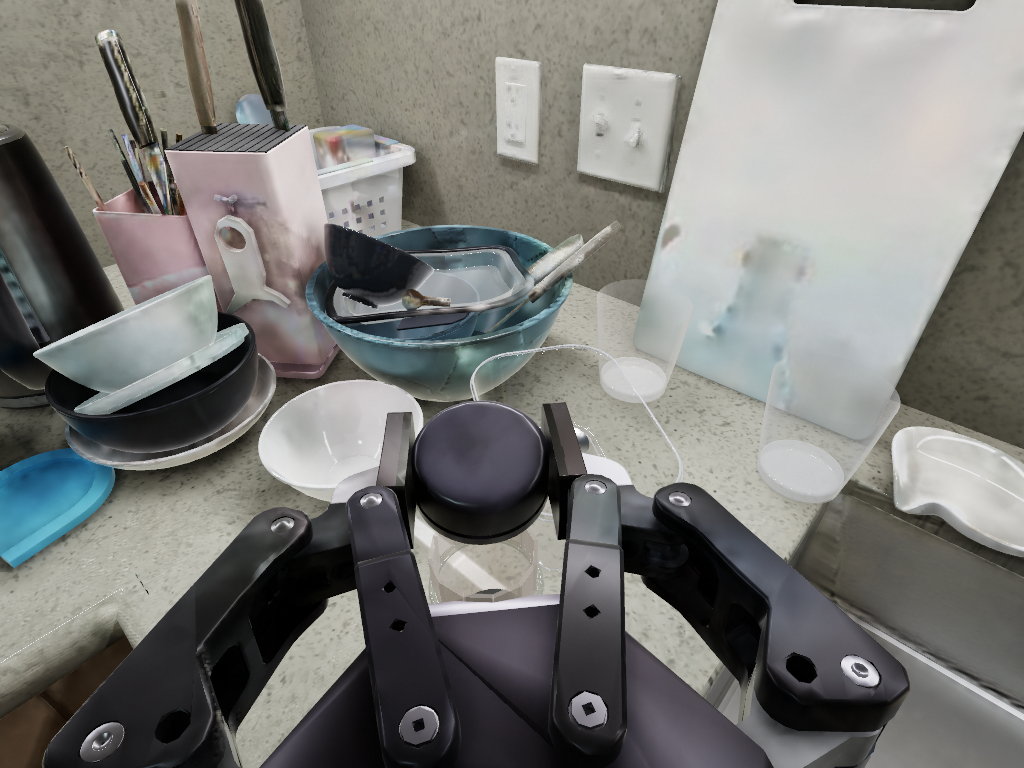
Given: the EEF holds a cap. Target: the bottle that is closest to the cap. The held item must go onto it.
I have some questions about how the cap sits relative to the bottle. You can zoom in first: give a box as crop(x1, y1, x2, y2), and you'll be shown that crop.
crop(360, 340, 650, 630)
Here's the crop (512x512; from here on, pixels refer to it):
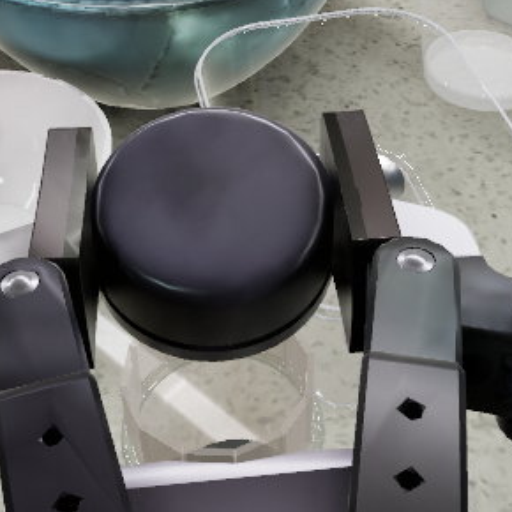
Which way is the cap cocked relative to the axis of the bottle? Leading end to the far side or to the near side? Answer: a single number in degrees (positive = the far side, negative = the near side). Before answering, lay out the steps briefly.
Leading end at (214, 253)
10 mm back along its center line: (213, 219)
If it were straight, that would be at (212, 211)
The difference has a component of 7.8 px to the near side
At about 4.26 px/mm, that's 7.8 / 4.26 = 1.8 mm
Its top leans asin(1.8 / 10) = 10° that way, so its leading end points to the far side
So: 10
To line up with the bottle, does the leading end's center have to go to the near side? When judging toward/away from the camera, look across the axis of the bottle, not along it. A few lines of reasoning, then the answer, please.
Leading end at (214, 253), bottle at (218, 369)
Gap along the axis ≈ 24.0 mm
Pushed straight on, it lands at (219, 342)
Its miss has a component of 27.3 px to the far side
Scale that way ≈ 4.44 px/mm
Offset = 27.3 / 4.44 = 6.1 mm
So: yes
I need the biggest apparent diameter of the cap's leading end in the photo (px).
239 px
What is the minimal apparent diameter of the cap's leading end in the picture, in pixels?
202 px
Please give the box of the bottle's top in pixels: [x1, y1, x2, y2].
[121, 295, 315, 456]
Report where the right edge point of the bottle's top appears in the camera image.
(315, 362)
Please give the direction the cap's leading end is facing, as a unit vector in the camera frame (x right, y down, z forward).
[-0.02, 0.68, 0.74]
